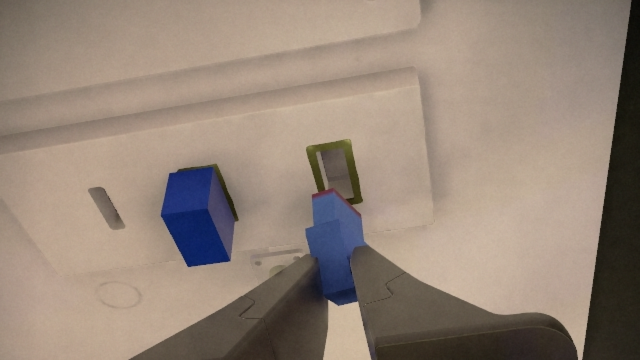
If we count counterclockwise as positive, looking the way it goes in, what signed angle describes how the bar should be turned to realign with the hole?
-17°
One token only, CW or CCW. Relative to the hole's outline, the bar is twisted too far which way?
CCW
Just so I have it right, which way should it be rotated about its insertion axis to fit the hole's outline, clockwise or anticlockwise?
Clockwise
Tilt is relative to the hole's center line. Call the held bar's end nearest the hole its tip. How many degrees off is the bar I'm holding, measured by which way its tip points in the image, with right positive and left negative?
-2°
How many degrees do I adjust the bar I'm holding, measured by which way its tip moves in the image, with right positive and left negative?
2°
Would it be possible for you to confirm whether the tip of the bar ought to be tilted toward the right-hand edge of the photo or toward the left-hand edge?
It ought to be tilted toward the right-hand edge.
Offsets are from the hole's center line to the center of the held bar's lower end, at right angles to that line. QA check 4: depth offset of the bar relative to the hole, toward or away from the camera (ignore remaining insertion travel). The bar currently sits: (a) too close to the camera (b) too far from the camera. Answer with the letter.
b
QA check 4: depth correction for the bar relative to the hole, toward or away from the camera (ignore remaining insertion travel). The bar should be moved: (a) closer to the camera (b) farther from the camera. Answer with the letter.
a
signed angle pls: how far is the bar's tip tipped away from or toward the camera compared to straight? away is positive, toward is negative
-16°
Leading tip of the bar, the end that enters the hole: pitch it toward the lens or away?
Away
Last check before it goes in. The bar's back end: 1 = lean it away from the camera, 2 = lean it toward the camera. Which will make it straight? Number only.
2
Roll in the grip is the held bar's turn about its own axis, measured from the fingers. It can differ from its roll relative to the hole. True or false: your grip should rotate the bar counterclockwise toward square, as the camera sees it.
False
